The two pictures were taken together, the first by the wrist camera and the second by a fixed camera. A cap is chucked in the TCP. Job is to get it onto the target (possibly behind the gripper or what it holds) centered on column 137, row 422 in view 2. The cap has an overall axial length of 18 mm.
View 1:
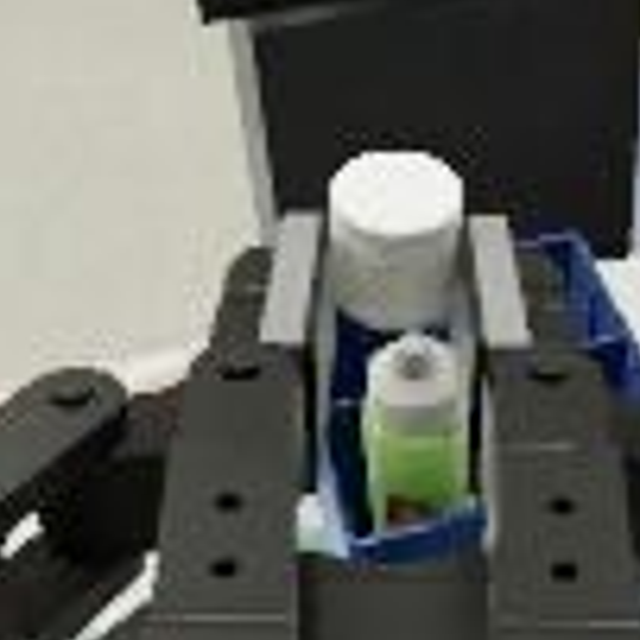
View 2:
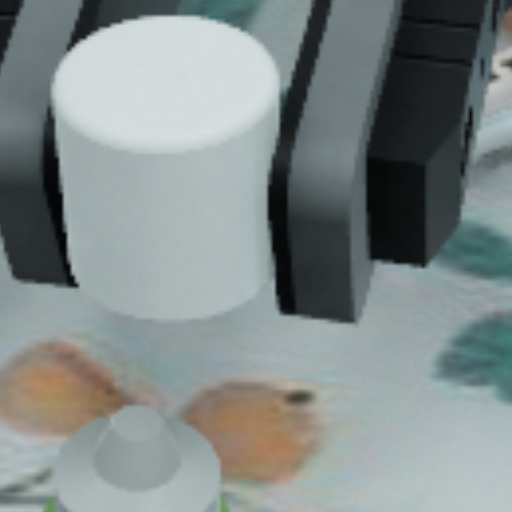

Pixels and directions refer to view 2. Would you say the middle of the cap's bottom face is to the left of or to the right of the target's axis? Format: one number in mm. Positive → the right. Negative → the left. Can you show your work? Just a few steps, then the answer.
Lower end at [175, 254], target at [137, 422]
Gap along the axis ≈ 16.0 mm
Pushed straight on, it lands at [172, 388]
Its miss has a component of 34.9 px to the right
Scale that way ≈ 11.27 px/mm
Offset = 34.9 / 11.27 = 3.1 mm
Answer: 3.1
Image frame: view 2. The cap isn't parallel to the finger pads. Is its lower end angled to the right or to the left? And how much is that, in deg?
0°
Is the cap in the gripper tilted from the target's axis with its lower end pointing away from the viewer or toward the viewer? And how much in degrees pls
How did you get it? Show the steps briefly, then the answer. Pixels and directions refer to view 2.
If it were straight, the cap would be seen about 48° from end-on
It's seen about 51° from end-on
Its top leans 51 - 48 = 3° away from the viewer, so its lower end points toward the viewer
Answer: Toward, 3°
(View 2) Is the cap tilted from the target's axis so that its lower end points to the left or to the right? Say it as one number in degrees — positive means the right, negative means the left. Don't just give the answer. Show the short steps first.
Lower end at [175, 254]
10 mm back along its center line: [170, 158]
If it were straight, that would be at [178, 161]
The difference has a component of 7.9 px to the left
At about 12.41 px/mm, that's 7.9 / 12.41 = 0.6 mm
Its top leans asin(0.6 / 10) = 3° that way, so its lower end points to the right
Answer: 3
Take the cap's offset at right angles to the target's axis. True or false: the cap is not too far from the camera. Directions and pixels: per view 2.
False
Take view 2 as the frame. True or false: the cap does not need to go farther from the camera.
True
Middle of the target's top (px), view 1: [413, 343]
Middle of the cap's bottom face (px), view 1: [394, 287]
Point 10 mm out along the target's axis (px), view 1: [410, 295]
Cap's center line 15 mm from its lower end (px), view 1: [396, 207]
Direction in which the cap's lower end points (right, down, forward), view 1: [-0.01, 0.73, 0.69]
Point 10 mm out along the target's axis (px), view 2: [137, 341]
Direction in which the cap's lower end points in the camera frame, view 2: [0.03, 0.74, 0.67]
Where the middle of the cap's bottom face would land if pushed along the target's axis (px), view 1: [400, 366]
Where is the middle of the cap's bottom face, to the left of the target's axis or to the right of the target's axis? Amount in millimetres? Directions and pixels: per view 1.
Left, 2.2 mm
